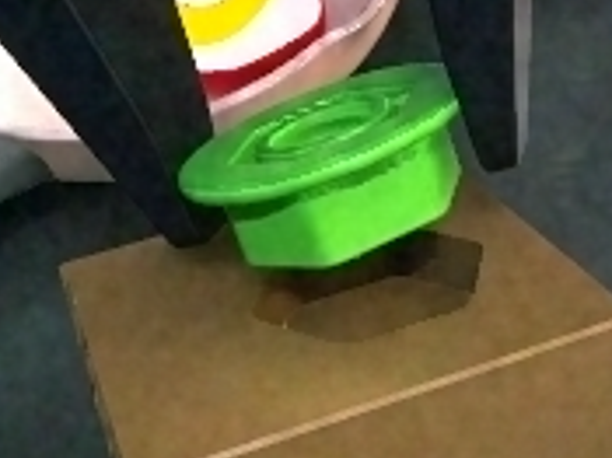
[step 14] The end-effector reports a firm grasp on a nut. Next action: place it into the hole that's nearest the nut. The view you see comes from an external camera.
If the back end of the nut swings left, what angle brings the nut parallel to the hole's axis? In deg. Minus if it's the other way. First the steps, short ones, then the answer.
Leading end at (356, 218)
10 mm back along its center line: (327, 139)
If it were straight, that would be at (342, 138)
The difference has a component of 15.4 px left
At about 8.88 px/mm, that's 15.4 / 8.88 = 1.7 mm
Its back end leans asin(1.7 / 10) = 10° that way, so its leading end points right
Answer: -10

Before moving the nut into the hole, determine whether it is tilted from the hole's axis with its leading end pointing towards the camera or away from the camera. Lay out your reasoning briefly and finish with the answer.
If it were straight, the nut would be seen about 65° from end-on
It's seen about 72° from end-on
Its back end leans 72 - 65 = 7° away from the camera, so its leading end points towards the camera
Answer: towards
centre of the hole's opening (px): (370, 279)
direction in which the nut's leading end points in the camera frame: [0.32, 0.91, 0.28]
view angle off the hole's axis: 63°
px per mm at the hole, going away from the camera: 4.0
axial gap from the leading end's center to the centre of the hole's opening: 7.2 mm
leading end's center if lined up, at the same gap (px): (360, 223)
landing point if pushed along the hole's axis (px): (366, 272)
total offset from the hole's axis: 1.7 mm
